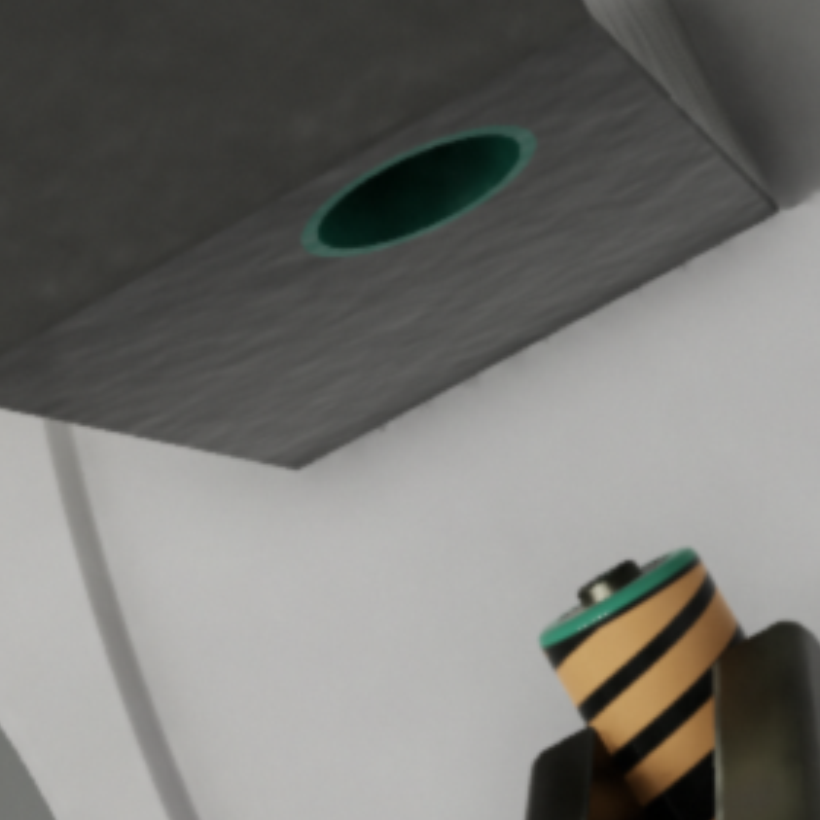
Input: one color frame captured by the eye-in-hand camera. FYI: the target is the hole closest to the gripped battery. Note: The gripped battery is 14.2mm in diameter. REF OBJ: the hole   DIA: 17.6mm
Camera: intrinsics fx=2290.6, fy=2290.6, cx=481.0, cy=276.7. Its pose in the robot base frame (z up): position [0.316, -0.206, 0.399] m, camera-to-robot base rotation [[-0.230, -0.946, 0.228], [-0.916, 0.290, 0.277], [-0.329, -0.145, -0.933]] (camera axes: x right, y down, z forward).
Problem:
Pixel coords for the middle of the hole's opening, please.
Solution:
x=419, y=193
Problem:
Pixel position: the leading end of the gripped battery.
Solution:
x=603, y=574
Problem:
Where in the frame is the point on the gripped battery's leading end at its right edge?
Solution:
x=678, y=530
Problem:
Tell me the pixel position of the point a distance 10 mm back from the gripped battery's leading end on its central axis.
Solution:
x=670, y=687
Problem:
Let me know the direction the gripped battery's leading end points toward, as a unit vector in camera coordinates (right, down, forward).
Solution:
[-0.51, -0.86, 0.08]
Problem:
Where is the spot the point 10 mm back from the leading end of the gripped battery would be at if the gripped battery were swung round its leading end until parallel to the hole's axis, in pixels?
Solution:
x=659, y=693
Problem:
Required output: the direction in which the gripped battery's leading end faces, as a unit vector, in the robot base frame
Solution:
[0.95, 0.24, 0.22]
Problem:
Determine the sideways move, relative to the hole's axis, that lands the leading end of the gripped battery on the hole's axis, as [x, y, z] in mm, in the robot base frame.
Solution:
[0.1, -0.7, 4.6]
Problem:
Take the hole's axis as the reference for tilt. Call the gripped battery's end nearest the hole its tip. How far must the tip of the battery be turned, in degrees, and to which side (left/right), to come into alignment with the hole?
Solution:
6 degrees, right
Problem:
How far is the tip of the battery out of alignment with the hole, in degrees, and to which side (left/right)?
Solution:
6 degrees, left
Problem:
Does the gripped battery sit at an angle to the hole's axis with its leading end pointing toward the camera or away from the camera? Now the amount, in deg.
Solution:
toward, 12°
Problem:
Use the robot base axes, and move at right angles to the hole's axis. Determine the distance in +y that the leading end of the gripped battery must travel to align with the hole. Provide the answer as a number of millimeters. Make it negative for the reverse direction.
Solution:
-1
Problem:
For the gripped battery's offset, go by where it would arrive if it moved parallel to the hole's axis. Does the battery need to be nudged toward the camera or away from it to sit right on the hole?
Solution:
Toward it
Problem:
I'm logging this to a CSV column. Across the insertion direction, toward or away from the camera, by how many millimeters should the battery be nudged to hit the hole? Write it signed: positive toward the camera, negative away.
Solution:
5
